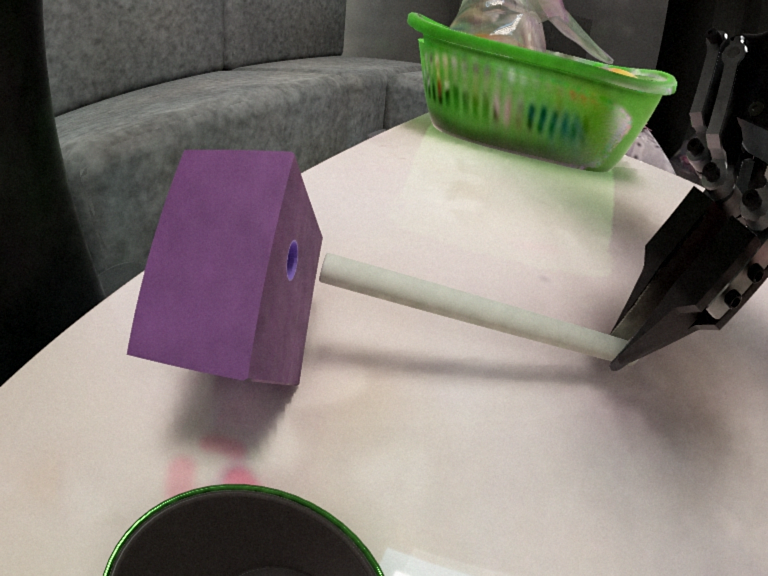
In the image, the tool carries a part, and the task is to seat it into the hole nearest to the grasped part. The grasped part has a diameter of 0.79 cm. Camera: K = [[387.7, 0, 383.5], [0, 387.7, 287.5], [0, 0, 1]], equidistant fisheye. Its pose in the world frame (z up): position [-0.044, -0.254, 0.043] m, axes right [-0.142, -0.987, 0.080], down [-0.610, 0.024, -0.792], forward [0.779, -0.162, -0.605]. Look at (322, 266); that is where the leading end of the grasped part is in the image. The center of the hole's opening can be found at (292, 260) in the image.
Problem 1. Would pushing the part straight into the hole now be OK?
Not yet. Tilt the part's rear end 9° up in the image and 7° toward the camera, pivoting on its leading end. Shift the part 0.8 mm up in the image and 11.5 mm toward the camera. Then guide it straight in.
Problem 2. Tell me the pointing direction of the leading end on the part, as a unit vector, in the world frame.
[0.21, 0.96, 0.20]
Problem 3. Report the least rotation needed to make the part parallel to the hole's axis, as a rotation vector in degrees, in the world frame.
[-11, 3, 0]
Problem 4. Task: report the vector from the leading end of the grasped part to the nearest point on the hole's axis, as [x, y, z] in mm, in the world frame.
[-8.7, 2.0, 7.2]
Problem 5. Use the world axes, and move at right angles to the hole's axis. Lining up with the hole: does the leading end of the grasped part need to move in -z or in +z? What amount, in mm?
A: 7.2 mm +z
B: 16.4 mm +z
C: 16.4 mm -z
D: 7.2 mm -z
A
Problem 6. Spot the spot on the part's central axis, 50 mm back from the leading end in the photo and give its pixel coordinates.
(498, 316)
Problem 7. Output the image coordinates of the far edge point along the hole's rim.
(297, 260)
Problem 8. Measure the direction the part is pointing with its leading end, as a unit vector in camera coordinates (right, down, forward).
[-0.96, -0.27, -0.11]
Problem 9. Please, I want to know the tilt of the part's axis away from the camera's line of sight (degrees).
87°
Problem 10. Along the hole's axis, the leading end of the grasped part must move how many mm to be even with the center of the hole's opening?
5.1 mm
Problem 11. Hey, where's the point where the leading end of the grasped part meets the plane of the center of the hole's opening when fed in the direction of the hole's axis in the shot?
(303, 264)
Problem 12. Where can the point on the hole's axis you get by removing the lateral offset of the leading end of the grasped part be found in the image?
(313, 262)
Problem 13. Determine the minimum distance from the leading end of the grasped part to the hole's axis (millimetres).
11.5 mm
